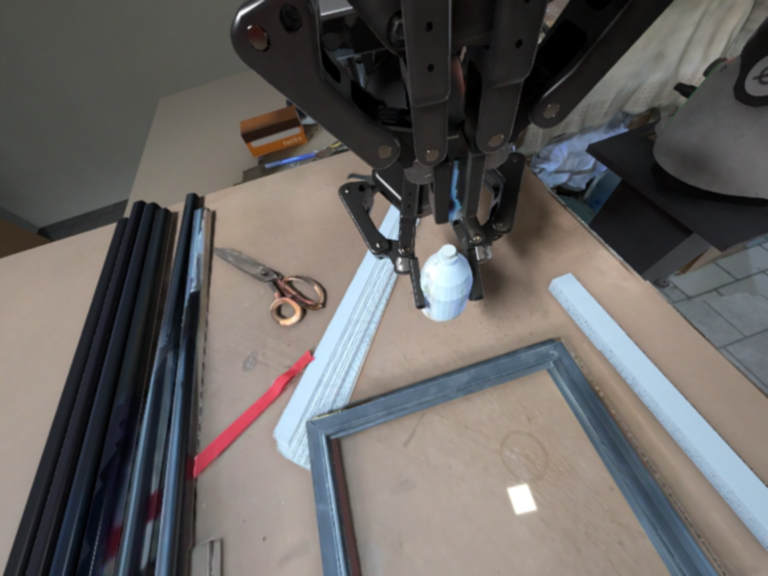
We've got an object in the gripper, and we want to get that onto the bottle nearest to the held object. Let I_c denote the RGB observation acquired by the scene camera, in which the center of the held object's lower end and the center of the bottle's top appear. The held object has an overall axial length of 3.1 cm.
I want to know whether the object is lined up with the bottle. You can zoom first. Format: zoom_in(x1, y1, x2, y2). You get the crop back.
zoom_in(390, 120, 550, 280)
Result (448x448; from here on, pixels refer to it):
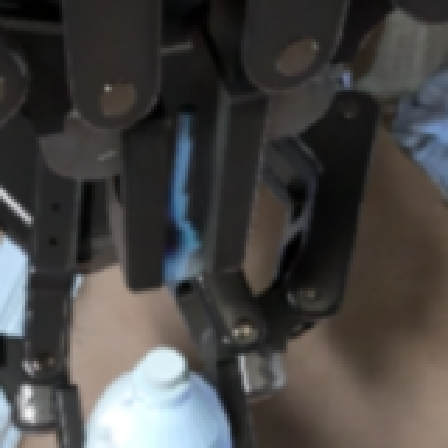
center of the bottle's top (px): (163, 364)
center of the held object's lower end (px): (176, 256)
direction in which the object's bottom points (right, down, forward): [0.15, 0.51, 0.85]
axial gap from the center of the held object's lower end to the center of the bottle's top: 24.4 mm
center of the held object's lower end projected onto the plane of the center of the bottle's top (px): (167, 336)

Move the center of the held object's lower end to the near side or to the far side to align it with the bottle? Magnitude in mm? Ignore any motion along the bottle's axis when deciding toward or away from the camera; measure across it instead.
near side, 7.9 mm
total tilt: 1 degree
